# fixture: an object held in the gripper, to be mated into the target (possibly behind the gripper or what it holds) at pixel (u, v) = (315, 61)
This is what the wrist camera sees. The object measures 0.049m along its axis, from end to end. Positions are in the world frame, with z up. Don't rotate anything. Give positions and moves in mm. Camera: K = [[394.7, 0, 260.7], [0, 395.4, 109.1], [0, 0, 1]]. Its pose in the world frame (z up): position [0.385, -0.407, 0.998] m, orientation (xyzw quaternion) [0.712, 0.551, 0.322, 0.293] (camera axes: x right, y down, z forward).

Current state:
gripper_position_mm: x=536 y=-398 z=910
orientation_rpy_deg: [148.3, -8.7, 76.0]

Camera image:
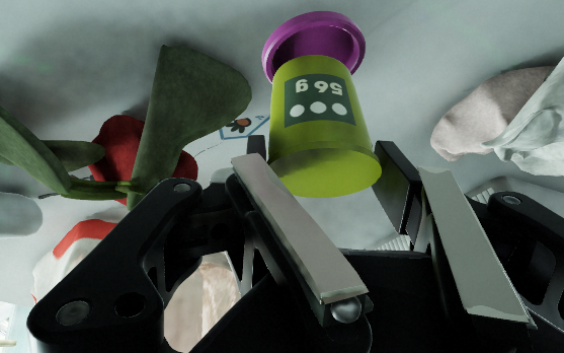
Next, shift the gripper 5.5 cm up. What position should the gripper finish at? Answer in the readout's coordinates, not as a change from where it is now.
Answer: x=536 y=-398 z=965

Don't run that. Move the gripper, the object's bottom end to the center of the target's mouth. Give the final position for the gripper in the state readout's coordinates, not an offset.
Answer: x=533 y=-394 z=901

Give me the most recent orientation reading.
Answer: [148.3, -8.7, 76.0]
